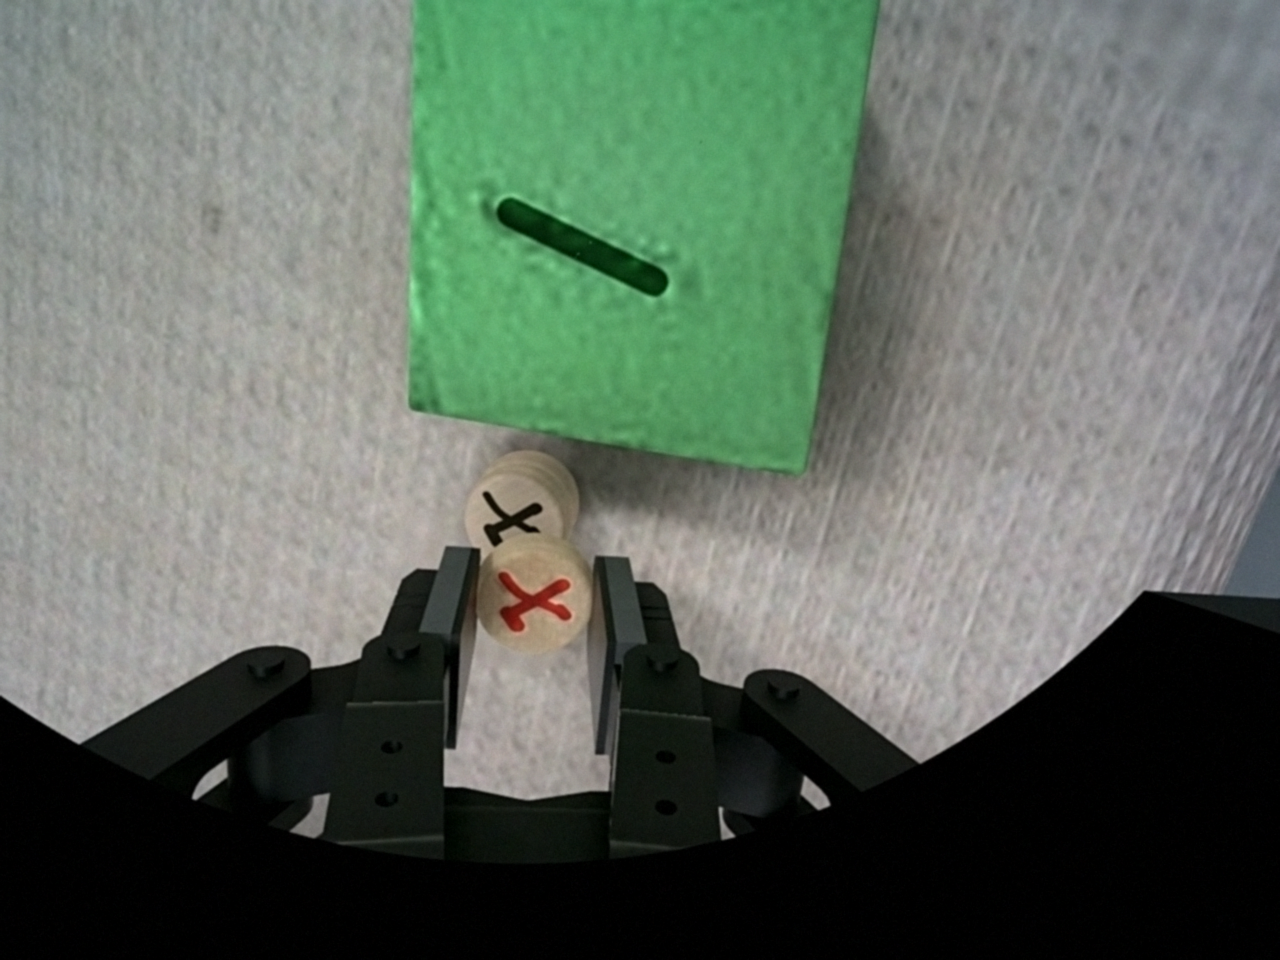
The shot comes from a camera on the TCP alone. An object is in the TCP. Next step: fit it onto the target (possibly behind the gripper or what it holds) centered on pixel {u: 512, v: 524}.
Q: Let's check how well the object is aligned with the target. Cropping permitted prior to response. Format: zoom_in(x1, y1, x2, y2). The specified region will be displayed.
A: zoom_in(380, 370, 720, 710)
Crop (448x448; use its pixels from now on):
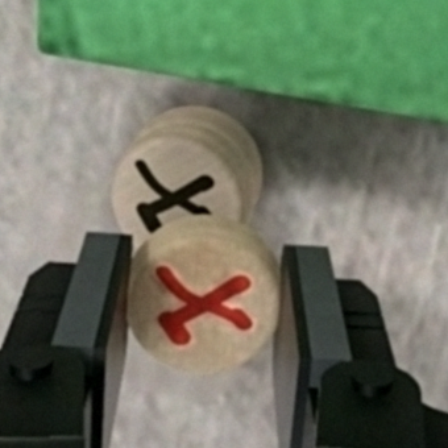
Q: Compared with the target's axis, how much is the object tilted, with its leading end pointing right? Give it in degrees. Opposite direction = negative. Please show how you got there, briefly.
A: Leading end at [205, 279]
10 mm back along its center line: [203, 308]
If it were straight, that would be at [185, 304]
The difference has a component of 16.8 px right
At about 6.39 px/mm, that's 16.8 / 6.39 = 2.6 mm
Its tail end leans asin(2.6 / 10) = 15° that way, so its leading end points left
So: -15
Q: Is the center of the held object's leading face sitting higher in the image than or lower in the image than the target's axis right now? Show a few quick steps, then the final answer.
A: Leading end at [205, 279], target at [174, 203]
Gap along the axis ≈ 13.8 mm
Pushed straight on, it lands at [228, 250]
Its miss has a component of 43.8 px toward the bottom of the picture
Scale that way ≈ 5.57 px/mm
Offset = 43.8 / 5.57 = 7.9 mm
So: lower
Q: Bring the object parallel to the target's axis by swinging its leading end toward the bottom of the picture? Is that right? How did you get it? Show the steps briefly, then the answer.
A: Leading end at [205, 279]
10 mm back along its center line: [203, 308]
If it were straight, that would be at [185, 304]
The difference has a component of 4.4 px toward the bottom of the picture
At about 6.16 px/mm, that's 4.4 / 6.16 = 0.7 mm
Its tail end leans asin(0.7 / 10) = 4° that way, so its leading end points toward the top of the picture
So: yes
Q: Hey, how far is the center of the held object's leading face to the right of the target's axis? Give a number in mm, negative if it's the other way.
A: 9.3
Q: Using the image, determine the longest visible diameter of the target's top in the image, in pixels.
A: 137 px
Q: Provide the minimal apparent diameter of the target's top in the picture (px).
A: 124 px
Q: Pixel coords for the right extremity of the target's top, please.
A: [241, 207]
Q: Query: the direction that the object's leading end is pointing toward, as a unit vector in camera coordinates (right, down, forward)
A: [-0.09, -0.33, 0.94]
